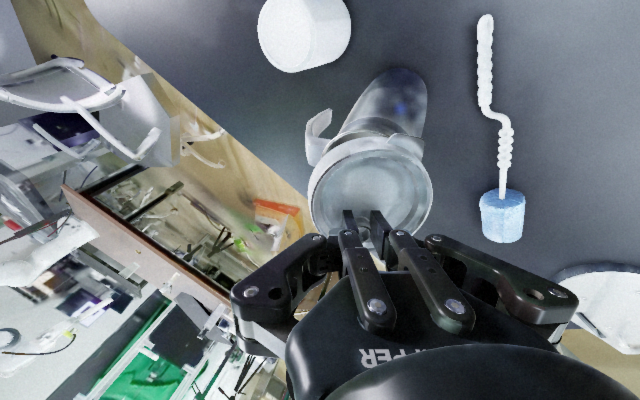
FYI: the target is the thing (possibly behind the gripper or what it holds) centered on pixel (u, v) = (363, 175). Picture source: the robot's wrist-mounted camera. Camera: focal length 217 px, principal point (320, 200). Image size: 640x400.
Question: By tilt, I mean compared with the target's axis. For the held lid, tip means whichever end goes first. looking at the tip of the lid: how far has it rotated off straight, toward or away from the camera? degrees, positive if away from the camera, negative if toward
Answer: +15°

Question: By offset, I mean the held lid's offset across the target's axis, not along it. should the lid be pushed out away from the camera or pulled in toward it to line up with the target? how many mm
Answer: pulled in toward the camera, 2 mm

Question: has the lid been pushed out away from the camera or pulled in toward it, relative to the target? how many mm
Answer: pushed out away from the camera, 2 mm

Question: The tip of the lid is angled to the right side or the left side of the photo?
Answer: It is angled to the left side.

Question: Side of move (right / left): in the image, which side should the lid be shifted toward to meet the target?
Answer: Left

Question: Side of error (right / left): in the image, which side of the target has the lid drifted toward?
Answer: Right

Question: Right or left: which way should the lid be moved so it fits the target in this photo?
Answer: left
